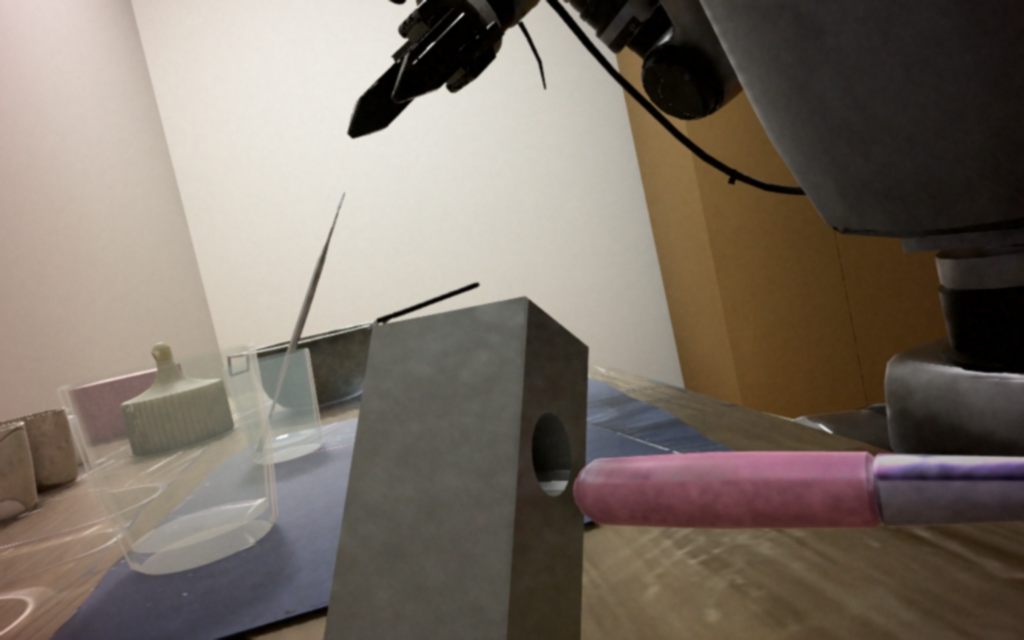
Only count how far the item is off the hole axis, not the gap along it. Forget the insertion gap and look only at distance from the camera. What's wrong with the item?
Too close to the camera.
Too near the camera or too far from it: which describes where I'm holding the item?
Too near the camera.
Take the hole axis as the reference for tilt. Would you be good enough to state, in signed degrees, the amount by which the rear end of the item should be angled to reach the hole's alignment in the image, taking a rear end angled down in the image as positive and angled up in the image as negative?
-2°
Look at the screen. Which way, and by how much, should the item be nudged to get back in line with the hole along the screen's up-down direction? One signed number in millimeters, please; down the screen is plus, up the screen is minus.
-6.4 mm
